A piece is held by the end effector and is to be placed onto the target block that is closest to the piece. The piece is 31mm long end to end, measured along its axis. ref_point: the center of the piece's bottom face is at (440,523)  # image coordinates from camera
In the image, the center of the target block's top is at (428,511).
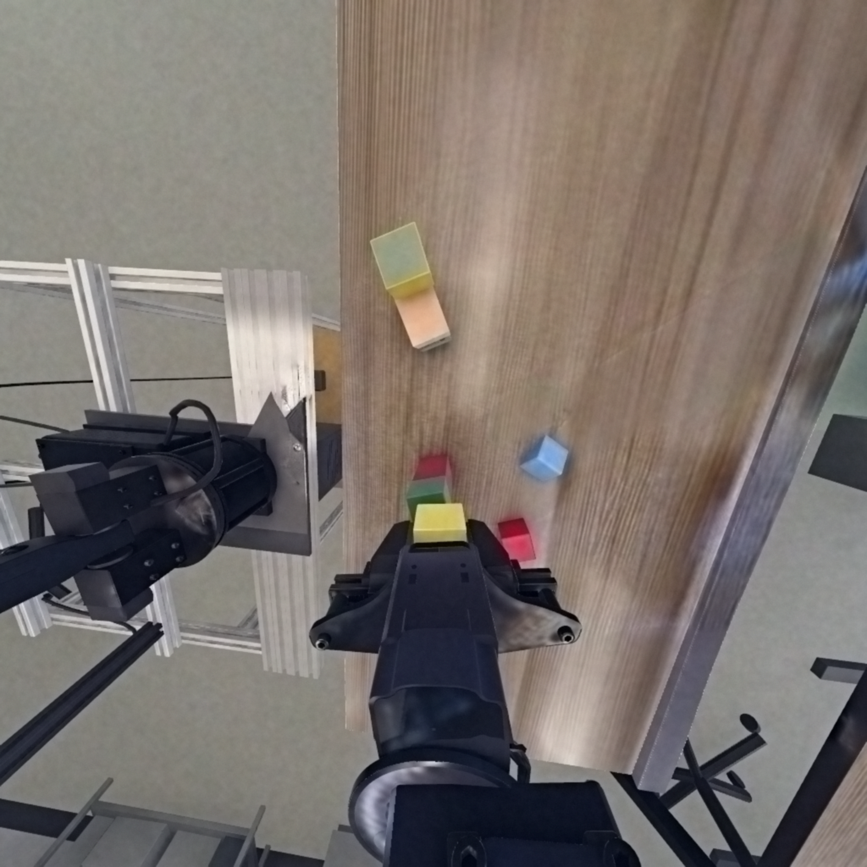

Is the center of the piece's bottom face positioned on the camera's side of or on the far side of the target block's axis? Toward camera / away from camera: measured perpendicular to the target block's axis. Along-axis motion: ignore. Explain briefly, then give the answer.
Leading end at (440,523), target block at (428,511)
Gap along the axis ≈ 23.9 mm
Pushed straight on, it lands at (442,505)
Its miss has a component of 8.4 px towards the camera
Scale that way ≈ 1.21 px/mm
Offset = 8.4 / 1.21 = 6.9 mm
=> camera's side
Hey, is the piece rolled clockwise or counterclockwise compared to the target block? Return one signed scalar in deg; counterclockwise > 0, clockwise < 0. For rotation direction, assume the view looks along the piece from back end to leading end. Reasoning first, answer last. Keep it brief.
Across its leading end, its midline runs from (418,524) to (462,523)
Matched to the target block, that would run from (418,527) to (461,519)
So it's rolled about 11° clockwise
=> -11
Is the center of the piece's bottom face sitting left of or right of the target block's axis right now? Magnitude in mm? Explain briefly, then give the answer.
Leading end at (440,523), target block at (428,511)
Gap along the axis ≈ 23.9 mm
Pushed straight on, it lands at (442,505)
Its miss has a component of 12.7 px right
Scale that way ≈ 1.35 px/mm
Offset = 12.7 / 1.35 = 9.4 mm
=> right, 9.4 mm
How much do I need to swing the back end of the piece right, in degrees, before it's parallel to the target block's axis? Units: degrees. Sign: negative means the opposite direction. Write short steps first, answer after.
Leading end at (440,523)
10 mm back along its center line: (440,532)
If it were straight, that would be at (439,532)
The difference has a component of 0.9 px right
At about 1.62 px/mm, that's 0.9 / 1.62 = 0.6 mm
Its back end leans asin(0.6 / 10) = 3° that way, so its leading end points left
=> -3
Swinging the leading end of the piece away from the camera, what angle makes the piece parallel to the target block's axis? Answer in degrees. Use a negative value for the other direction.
-2
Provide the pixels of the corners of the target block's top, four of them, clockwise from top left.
(404,497), (443,490), (451,526), (413,532)
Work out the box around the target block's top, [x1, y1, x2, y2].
[404, 490, 451, 532]
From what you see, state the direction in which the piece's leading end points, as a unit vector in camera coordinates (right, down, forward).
[0.02, -0.21, 0.98]
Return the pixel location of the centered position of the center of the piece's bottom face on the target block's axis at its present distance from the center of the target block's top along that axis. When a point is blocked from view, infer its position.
(424,530)
